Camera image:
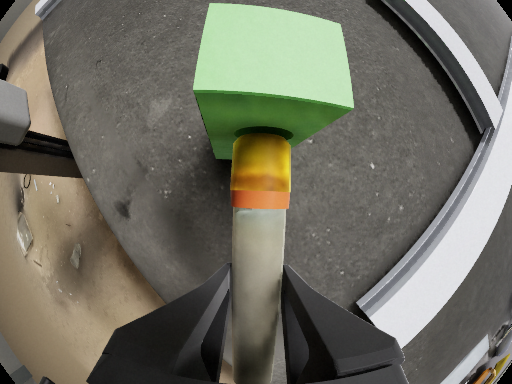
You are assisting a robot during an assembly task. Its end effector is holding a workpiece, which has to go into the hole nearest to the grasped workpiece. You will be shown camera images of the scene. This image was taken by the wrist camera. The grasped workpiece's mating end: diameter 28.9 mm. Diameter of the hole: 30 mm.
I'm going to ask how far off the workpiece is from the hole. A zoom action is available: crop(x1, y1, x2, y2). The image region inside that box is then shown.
crop(130, 70, 430, 370)
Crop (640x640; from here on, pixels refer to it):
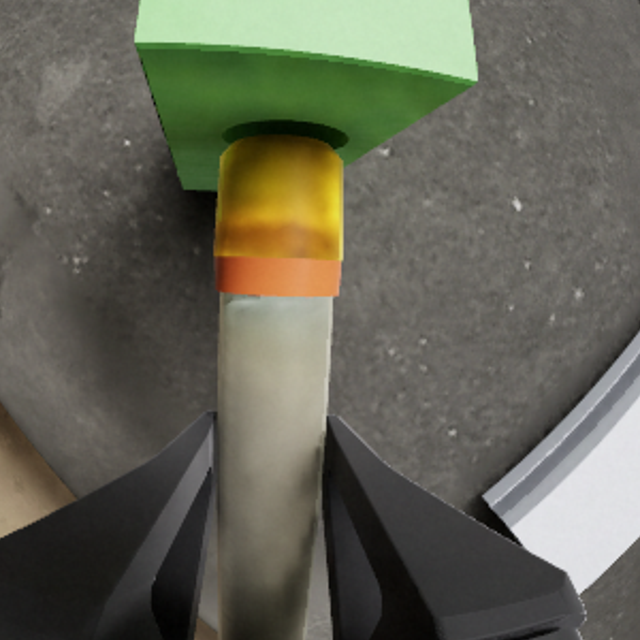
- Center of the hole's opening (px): [285, 139]
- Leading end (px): [281, 149]
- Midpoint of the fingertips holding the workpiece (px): [270, 432]
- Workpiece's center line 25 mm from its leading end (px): [278, 256]
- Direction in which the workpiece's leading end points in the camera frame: [0.04, -1.00, 0.01]
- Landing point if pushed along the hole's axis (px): [282, 137]
